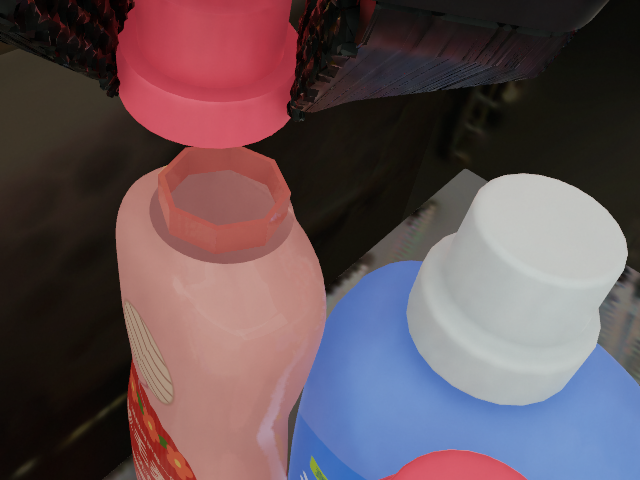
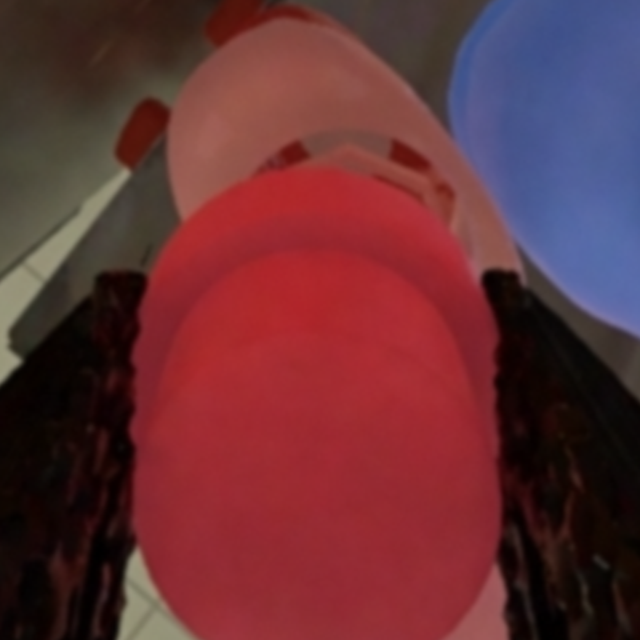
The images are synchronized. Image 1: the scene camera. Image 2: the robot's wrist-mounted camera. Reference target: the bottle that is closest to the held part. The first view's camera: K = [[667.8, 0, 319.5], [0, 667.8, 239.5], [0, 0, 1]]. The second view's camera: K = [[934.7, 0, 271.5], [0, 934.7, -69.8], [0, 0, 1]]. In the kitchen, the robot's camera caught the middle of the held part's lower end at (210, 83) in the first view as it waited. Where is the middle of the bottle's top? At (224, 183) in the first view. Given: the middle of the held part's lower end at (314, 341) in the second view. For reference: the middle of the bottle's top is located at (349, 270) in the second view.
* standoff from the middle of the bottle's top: 26.5 mm
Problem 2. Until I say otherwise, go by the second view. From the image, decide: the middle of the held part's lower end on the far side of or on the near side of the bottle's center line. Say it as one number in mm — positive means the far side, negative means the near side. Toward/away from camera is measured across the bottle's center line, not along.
-0.3
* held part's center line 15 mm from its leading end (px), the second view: (314, 424)
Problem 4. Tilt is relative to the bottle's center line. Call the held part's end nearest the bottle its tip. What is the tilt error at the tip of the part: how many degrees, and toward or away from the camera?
6.9° toward the camera
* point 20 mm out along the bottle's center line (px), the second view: (356, 322)
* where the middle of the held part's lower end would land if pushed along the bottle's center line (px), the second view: (314, 269)
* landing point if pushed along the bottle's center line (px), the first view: (205, 180)
